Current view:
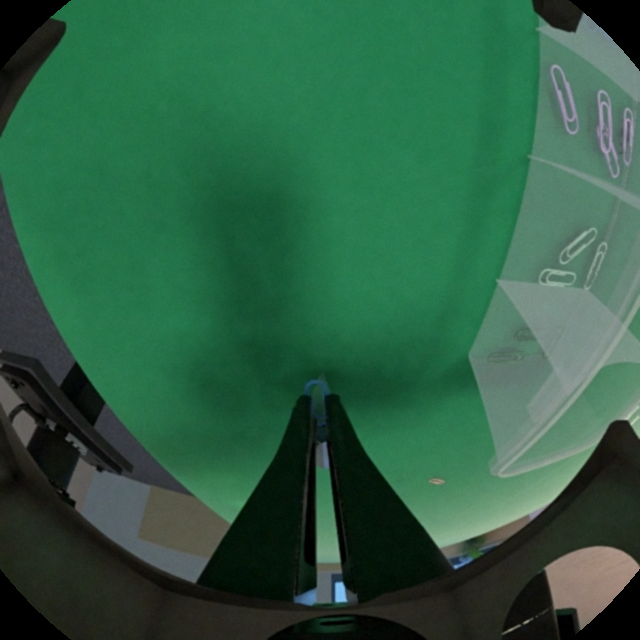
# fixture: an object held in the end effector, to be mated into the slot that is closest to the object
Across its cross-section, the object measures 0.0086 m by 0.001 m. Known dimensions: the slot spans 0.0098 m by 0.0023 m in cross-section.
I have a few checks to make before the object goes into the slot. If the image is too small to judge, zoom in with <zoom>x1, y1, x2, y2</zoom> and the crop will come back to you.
<zoom>280, 360, 380, 460</zoom>
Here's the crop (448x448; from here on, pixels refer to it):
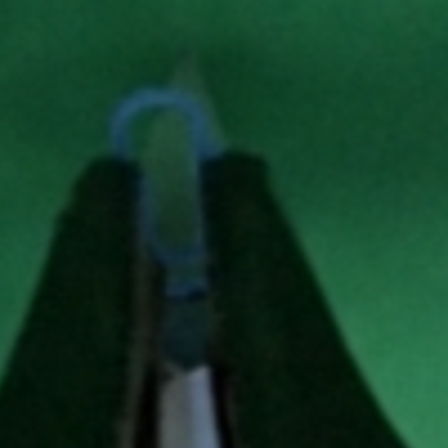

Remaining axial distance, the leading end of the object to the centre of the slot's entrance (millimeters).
2.9 mm

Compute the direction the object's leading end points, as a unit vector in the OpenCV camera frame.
[0.04, 0.81, 0.59]

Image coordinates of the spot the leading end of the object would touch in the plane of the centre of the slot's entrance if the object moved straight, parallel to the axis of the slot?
(181, 307)

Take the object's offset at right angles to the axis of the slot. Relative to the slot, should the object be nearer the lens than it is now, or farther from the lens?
Farther

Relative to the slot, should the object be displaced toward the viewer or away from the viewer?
Away from the viewer

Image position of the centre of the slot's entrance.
(188, 290)

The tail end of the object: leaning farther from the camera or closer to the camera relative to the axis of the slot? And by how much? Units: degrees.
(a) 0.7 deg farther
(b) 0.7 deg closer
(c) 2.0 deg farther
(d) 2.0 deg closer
c

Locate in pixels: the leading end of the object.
(180, 292)
